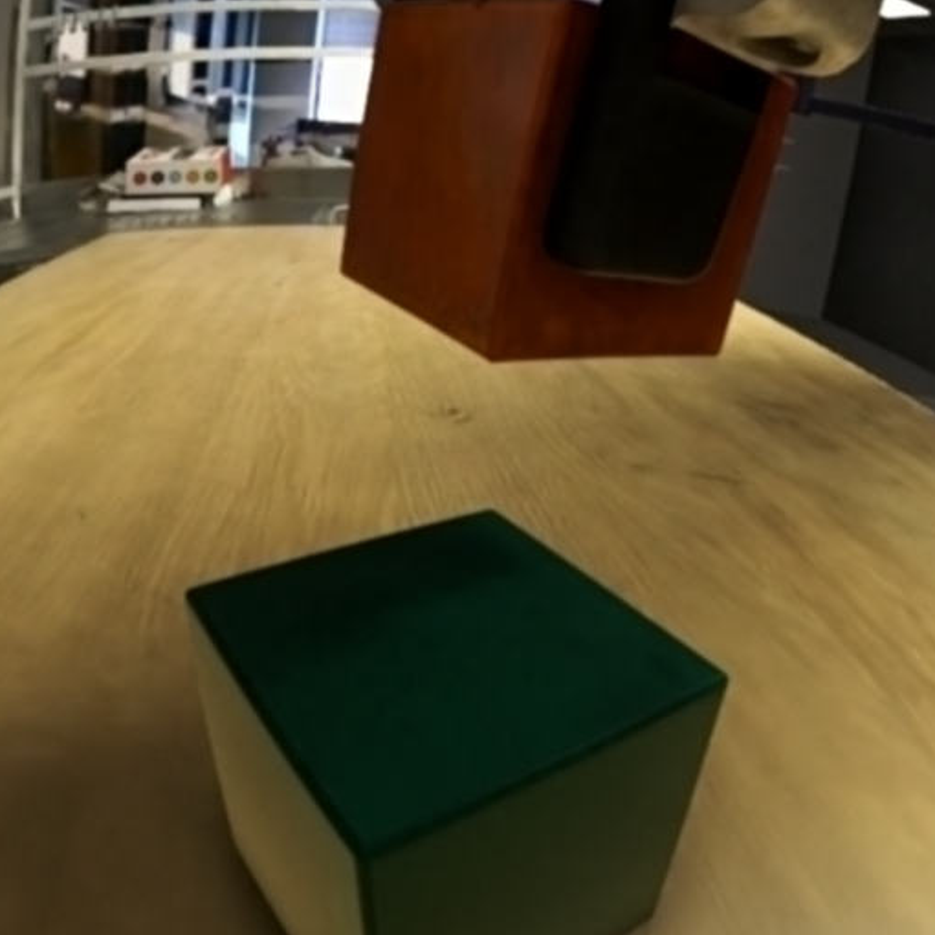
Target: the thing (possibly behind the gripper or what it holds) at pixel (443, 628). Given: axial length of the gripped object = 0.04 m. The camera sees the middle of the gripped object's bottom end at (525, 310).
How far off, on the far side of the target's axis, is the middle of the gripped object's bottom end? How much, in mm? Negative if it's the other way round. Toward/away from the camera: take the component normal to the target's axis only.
30.2
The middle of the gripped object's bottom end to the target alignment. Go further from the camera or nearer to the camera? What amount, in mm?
Nearer, 30.2 mm
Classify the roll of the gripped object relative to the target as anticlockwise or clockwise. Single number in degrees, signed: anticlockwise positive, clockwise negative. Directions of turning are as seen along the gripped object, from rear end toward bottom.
-0.1
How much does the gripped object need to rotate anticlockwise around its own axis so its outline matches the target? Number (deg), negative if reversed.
0.1
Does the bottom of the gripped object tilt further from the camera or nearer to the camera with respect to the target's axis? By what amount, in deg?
Further, 2.6°
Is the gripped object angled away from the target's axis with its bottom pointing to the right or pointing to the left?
Left
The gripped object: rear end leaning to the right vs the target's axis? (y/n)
Yes
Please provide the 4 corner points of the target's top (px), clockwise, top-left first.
(179, 585), (493, 504), (737, 673), (358, 857)
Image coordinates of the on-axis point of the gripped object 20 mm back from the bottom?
(556, 169)
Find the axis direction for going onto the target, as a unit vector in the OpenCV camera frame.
[-0.13, 0.83, 0.54]
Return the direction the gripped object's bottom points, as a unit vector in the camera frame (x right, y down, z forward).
[-0.21, 0.80, 0.57]
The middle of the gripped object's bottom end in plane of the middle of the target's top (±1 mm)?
No
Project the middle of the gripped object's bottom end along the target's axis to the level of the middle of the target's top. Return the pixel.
(502, 519)
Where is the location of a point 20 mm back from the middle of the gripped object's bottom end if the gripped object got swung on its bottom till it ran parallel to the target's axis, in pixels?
(543, 167)
